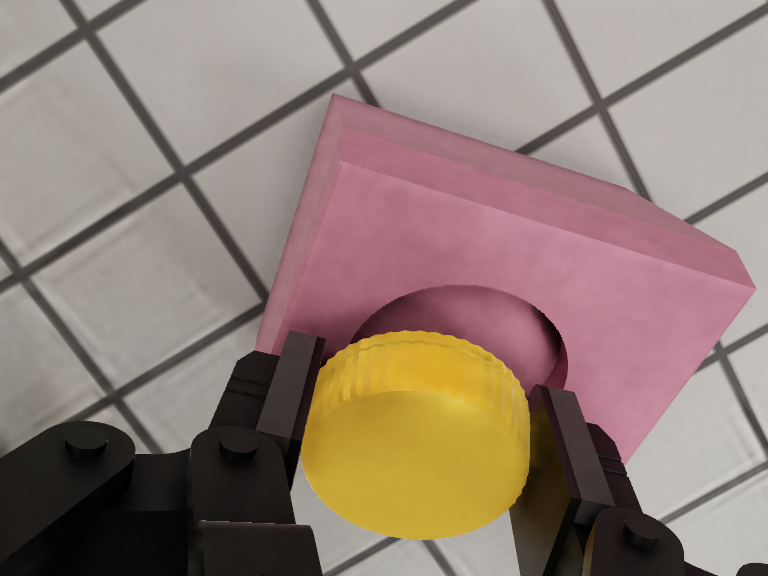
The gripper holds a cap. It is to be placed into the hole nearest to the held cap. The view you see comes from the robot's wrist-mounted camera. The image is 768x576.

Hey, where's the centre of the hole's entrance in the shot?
(455, 374)

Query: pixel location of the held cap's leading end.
(417, 414)

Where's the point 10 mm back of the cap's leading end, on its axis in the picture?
(414, 455)

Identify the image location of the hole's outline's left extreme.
(343, 379)

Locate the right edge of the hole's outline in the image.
(568, 369)

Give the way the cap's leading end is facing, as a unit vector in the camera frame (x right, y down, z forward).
[0.08, -0.61, 0.79]

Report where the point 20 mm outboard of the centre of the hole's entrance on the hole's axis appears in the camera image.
(461, 453)

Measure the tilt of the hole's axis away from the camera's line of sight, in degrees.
43°

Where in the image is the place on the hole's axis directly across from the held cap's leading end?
(458, 415)

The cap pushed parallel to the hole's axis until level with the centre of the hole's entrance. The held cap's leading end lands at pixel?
(416, 373)
